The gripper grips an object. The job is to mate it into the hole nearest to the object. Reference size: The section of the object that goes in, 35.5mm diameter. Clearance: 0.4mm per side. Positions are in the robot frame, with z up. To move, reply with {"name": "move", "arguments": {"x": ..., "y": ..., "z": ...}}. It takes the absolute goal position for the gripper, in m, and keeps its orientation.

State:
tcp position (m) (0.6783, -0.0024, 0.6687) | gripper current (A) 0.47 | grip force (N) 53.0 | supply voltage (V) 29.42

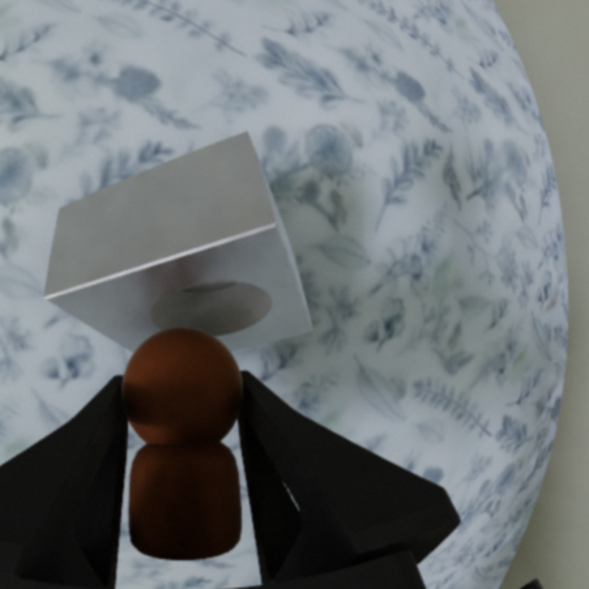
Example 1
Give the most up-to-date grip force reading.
53.0 N
